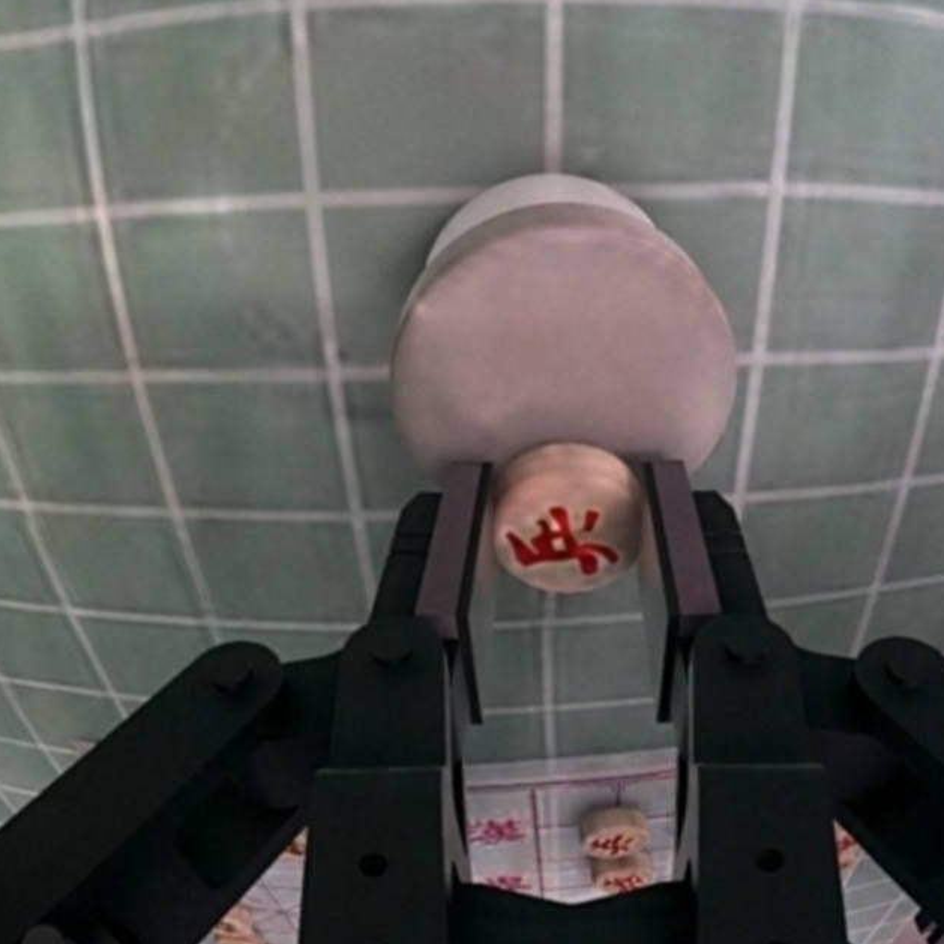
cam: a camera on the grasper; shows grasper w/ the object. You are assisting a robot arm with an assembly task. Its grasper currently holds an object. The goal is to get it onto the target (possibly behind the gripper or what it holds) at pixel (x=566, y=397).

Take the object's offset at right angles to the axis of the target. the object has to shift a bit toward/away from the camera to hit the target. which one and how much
toward, 19 mm

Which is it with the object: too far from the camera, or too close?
Too far from the camera, 19 mm.

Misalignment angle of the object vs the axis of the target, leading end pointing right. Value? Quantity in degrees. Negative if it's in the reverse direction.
+5

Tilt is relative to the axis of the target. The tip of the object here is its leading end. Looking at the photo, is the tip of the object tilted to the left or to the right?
To the right.

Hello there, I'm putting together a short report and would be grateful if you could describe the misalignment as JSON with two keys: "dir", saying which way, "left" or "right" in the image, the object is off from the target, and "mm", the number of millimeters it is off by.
{"dir": "left", "mm": 3}
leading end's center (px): [567, 501]
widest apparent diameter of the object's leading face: 149 px
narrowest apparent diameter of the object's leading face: 117 px
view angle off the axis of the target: 30°
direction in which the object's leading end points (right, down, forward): [-0.03, -0.42, 0.91]
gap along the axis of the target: 0.2 cm
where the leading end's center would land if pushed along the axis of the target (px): [566, 495]
